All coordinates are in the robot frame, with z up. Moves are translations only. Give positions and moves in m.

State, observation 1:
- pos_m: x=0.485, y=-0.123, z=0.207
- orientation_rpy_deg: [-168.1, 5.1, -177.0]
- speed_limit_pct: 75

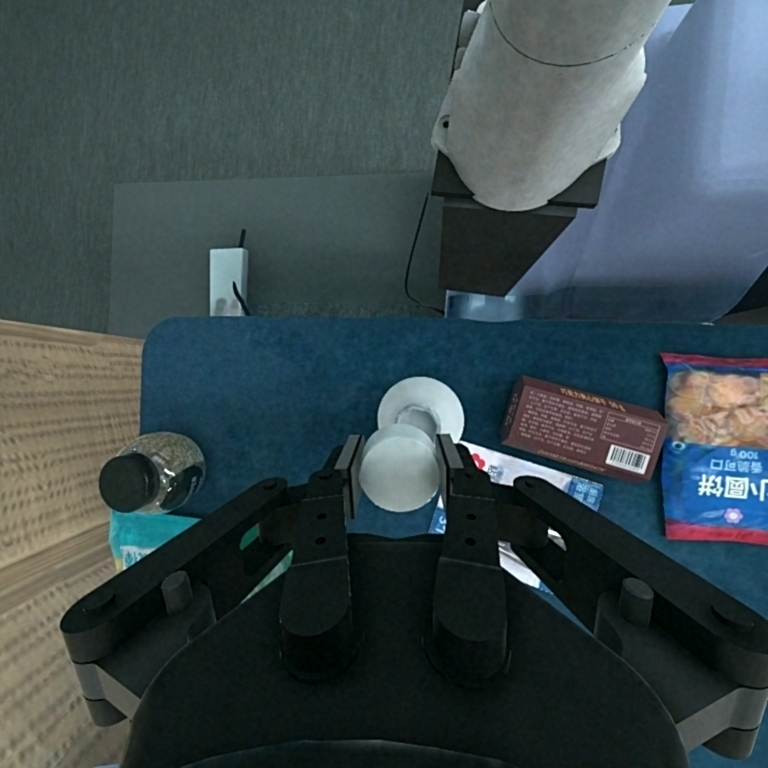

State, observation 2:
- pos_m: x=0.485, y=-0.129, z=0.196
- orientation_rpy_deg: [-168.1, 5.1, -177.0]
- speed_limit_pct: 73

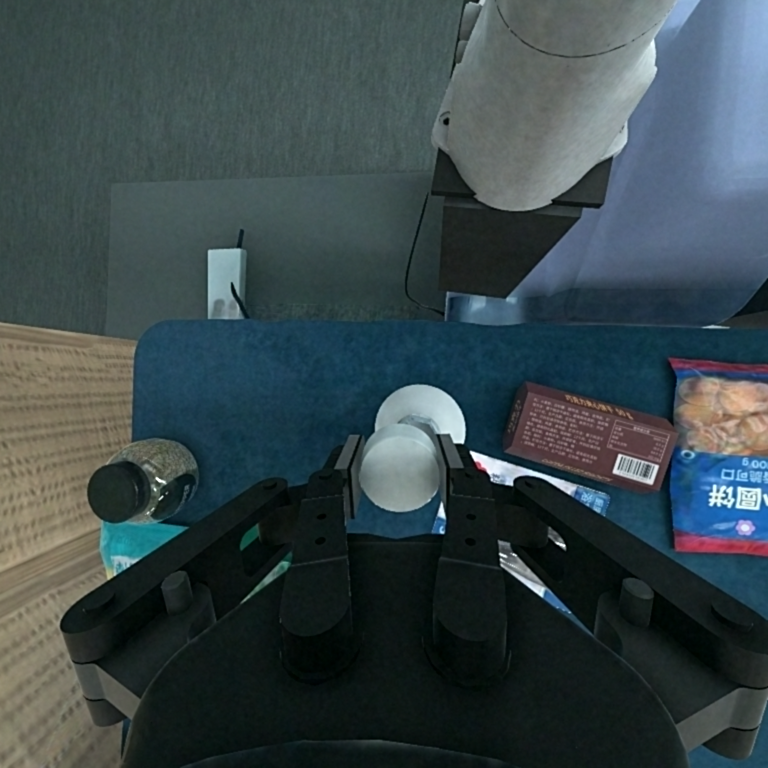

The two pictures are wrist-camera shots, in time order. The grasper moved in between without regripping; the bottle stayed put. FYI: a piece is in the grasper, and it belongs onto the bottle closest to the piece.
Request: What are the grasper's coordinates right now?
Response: x=0.485, y=-0.129, z=0.196

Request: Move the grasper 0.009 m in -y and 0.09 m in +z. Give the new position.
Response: x=0.485, y=-0.138, z=0.286

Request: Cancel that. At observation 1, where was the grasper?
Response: x=0.485, y=-0.123, z=0.207
